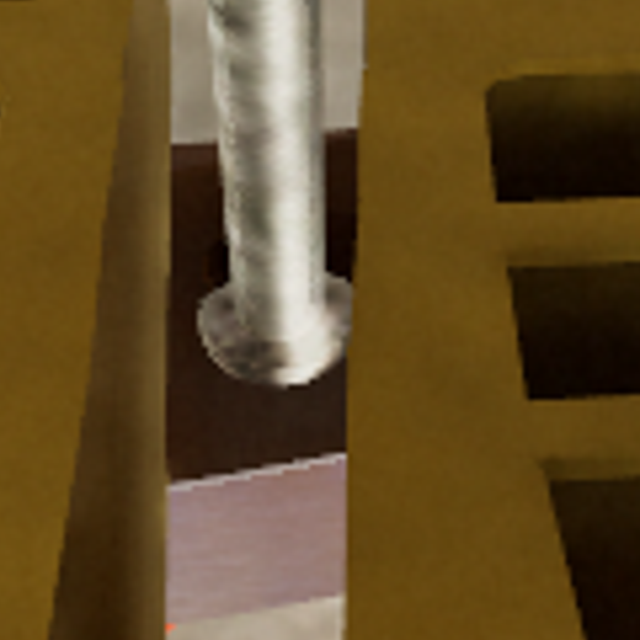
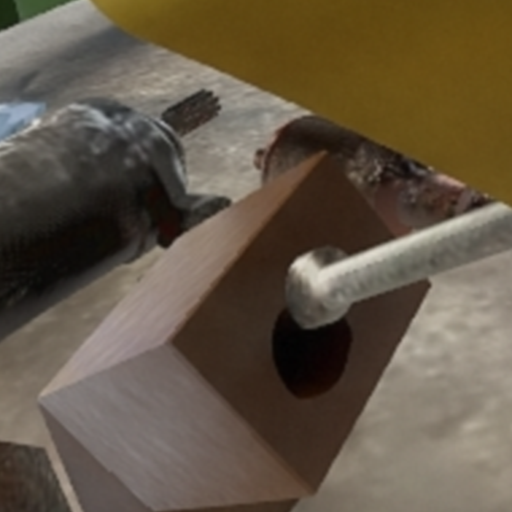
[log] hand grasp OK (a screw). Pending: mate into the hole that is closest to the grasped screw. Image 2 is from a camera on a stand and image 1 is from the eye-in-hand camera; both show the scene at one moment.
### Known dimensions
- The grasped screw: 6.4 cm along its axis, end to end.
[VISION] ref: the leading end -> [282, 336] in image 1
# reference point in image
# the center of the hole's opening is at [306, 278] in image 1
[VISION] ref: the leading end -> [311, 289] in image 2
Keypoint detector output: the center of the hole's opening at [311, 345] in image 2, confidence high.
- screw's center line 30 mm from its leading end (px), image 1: [271, 105]
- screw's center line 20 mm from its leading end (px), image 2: [458, 237]
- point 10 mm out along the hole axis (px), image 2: [375, 323]
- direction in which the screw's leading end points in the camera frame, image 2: [-0.66, 0.20, 0.72]
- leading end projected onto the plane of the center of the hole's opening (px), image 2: [292, 297]
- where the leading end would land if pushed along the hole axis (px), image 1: [284, 354]
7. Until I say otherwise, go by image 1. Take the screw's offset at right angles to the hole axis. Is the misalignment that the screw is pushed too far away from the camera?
No
